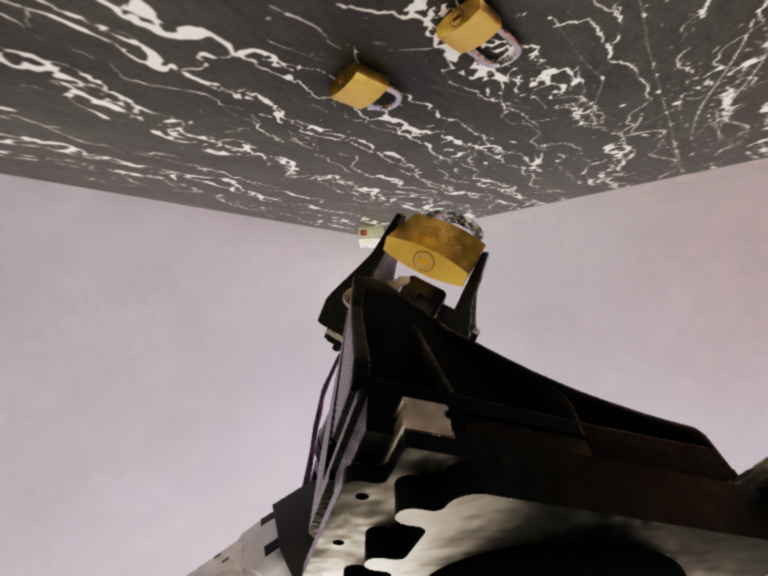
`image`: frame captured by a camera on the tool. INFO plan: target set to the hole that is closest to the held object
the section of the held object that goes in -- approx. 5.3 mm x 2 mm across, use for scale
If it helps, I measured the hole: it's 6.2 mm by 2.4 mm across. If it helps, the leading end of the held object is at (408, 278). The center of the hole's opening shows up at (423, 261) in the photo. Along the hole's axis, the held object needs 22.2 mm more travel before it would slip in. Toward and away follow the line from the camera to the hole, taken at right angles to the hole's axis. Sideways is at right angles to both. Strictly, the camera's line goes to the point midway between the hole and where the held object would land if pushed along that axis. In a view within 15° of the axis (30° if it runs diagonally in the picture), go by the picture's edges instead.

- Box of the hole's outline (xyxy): [417, 257, 429, 265]
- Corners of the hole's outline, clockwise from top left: (418, 257), (429, 262), (428, 265), (417, 260)
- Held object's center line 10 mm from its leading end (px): (397, 284)
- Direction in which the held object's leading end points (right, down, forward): [0.56, -0.31, 0.77]
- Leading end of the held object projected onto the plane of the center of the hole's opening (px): (425, 259)
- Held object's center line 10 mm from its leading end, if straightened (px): (399, 287)
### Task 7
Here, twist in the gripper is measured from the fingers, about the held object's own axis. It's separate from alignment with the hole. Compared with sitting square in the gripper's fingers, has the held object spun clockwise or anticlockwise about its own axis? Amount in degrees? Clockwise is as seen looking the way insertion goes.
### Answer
Hard to tell from this view: probably between 8.0° clockwise and 20.0° anticlockwise. I'd look again from closer, or from another side.
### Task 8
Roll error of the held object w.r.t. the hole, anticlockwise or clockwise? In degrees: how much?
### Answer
Can't tell exactly from this view: somewhere between 3.0° clockwise and 25.0° anticlockwise. A closer look or another angle would help.
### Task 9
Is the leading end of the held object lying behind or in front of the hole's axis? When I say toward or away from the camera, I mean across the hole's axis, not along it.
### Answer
In front
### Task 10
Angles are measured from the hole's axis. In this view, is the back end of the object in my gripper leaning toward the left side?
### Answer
Yes
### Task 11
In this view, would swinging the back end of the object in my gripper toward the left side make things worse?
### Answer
Yes
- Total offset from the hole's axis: 2 mm
